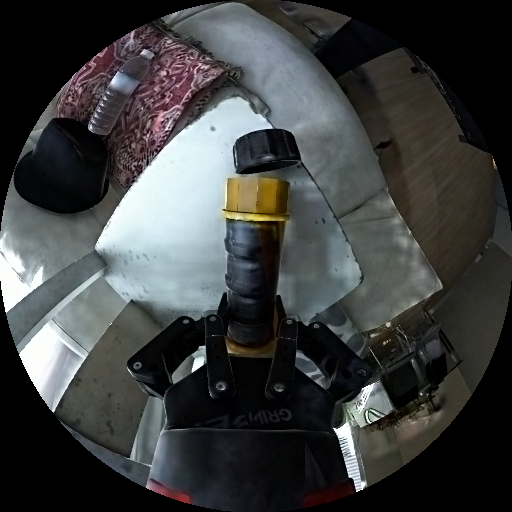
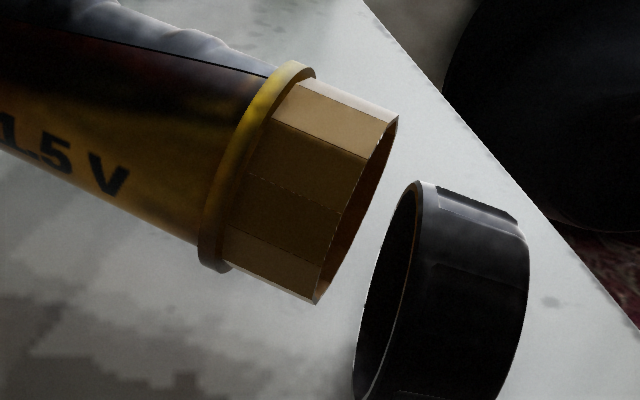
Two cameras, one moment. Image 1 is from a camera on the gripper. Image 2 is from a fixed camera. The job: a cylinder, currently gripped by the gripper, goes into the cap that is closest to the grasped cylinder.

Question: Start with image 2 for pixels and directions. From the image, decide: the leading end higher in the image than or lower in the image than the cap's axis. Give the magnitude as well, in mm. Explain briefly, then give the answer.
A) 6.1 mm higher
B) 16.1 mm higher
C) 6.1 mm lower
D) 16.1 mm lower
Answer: Leading end at (357,211), cap at (383,293)
Gap along the axis ≈ 10.1 mm
Pushed straight in, it lands at (400,223)
Its miss has a component of 73.0 px toward the top of the picture
Scale that way ≈ 4.54 px/mm
Offset = 73.0 / 4.54 = 16.1 mm
So: B
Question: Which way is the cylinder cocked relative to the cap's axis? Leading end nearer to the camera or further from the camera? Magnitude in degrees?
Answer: 11° nearer
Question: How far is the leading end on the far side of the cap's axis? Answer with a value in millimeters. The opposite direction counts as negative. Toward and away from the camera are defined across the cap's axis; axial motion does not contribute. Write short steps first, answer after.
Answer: Image 2: leading end at (357,211), cap at (383,293)
Image 1: leading end at (258,180), cap at (268,167)
Let g be the gap along the axis, d the offset away from image 2's camera, and s the offset downward in image 2
s ≈ -16.1 mm
In image 2 it looks 10.0 mm out along the axis: 0.99 g + 0.15 d + 0.01 s = 10.0
In image 1 it looks -9.2 mm across the axis (right is positive): -0.85 d + 0.53 s = -9.2
Solving: g = 10.1 mm, d = 0.8 mm
So: +0.8
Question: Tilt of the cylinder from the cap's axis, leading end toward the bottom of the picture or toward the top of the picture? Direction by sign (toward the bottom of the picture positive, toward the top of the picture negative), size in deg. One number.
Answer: +9
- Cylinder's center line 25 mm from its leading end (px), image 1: (256,214)
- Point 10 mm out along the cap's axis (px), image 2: (339,282)
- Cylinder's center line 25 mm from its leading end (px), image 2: (255,166)
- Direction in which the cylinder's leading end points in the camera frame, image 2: [0.90, 0.40, -0.15]
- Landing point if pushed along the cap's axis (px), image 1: (255,167)
